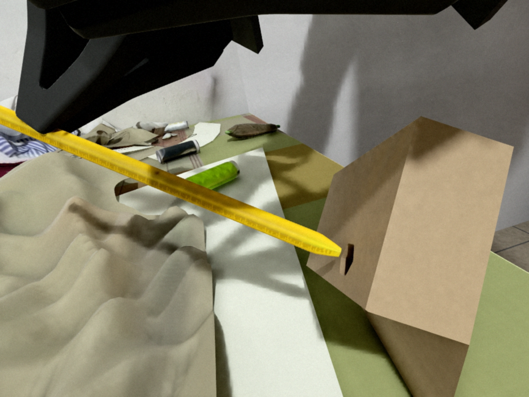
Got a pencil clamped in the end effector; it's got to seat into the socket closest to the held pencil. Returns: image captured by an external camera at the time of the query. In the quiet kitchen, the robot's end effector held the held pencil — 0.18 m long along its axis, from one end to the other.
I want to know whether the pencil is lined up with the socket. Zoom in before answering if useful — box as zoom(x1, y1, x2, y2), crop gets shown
zoom(240, 180, 380, 320)
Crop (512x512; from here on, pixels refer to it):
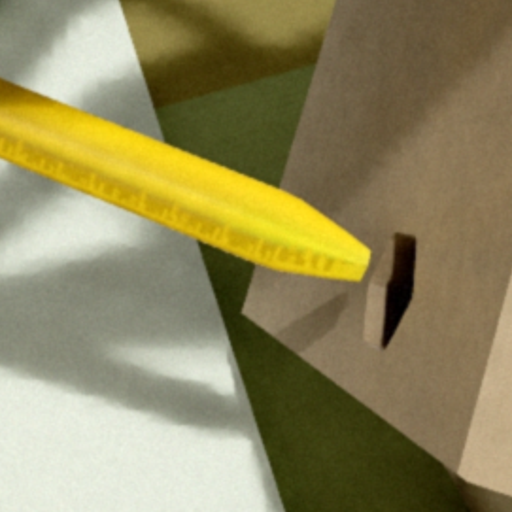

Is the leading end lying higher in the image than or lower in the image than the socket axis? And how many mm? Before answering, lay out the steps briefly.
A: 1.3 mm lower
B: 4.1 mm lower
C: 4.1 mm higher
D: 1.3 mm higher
Leading end at [367, 267], socket at [389, 289]
Gap along the axis ≈ 1.9 mm
Pushed straight in, it lands at [387, 273]
Its miss has a component of 14.5 px up in the image
Scale that way ≈ 11.27 px/mm
Offset = 14.5 / 11.27 = 1.3 mm
Answer: D

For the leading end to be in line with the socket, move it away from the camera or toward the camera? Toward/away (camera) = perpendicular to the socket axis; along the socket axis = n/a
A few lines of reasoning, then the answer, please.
Leading end at [367, 267], socket at [389, 289]
Gap along the axis ≈ 1.9 mm
Pushed straight in, it lands at [387, 273]
Its miss has a component of 6.1 px away from the camera
Scale that way ≈ 3.97 px/mm
Offset = 6.1 / 3.97 = 1.5 mm
Answer: Toward

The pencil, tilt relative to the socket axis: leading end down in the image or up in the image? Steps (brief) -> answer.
Leading end at [367, 267]
30 mm back along its center line: [62, 143]
If it were straight, that would be at [51, 163]
The difference has a component of 23.2 px up in the image
At about 10.88 px/mm, that's 23.2 / 10.88 = 2.1 mm
Its back end leans asin(2.1 / 30) = 4° that way, so its leading end points down in the image
Answer: Down

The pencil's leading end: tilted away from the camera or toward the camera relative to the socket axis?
Toward

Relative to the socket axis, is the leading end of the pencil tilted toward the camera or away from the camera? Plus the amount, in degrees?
8 degrees toward
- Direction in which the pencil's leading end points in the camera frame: [0.92, 0.36, -0.14]
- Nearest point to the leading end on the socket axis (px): [368, 283]
